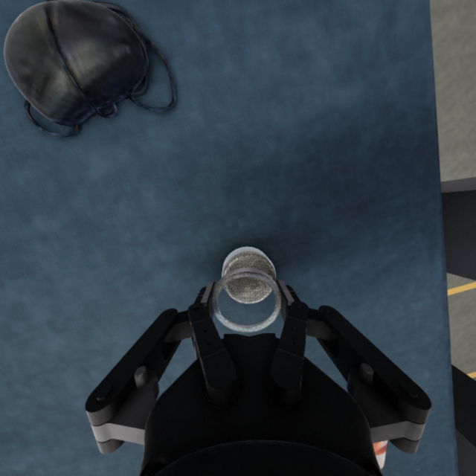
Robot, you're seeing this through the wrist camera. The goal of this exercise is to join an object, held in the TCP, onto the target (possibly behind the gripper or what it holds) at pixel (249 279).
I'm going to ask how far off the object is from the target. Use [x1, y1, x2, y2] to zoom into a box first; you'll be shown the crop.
[190, 220, 330, 360]
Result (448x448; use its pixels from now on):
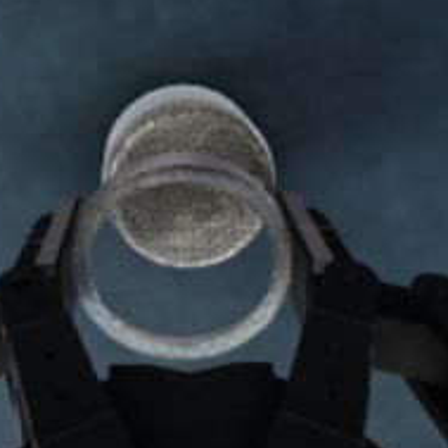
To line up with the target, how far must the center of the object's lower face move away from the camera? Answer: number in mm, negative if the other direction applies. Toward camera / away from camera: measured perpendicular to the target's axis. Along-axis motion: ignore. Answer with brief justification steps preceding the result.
Leading end at (180, 250), target at (190, 191)
Gap along the axis ≈ 17.6 mm
Pushed straight on, it lands at (175, 221)
Its miss has a component of 25.7 px away from the camera
Scale that way ≈ 2.85 px/mm
Offset = 25.7 / 2.85 = 9.0 mm
So: -9.0
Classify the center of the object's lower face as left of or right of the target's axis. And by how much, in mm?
Left, 7.3 mm
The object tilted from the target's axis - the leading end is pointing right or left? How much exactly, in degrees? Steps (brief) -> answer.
Leading end at (180, 250)
10 mm back along its center line: (182, 272)
If it were straight, that would be at (184, 270)
The difference has a component of 2.7 px left
At about 3.62 px/mm, that's 2.7 / 3.62 = 0.7 mm
Its back end leans asin(0.7 / 10) = 4° that way, so its leading end points right
So: Right, 4°
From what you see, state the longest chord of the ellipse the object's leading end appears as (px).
211 px
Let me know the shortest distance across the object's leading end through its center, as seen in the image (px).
187 px
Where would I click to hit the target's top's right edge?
(274, 171)
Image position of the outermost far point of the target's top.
(208, 267)
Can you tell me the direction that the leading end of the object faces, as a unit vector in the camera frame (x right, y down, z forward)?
[0.01, -0.23, 0.97]
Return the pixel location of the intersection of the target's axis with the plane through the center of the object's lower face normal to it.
(198, 217)
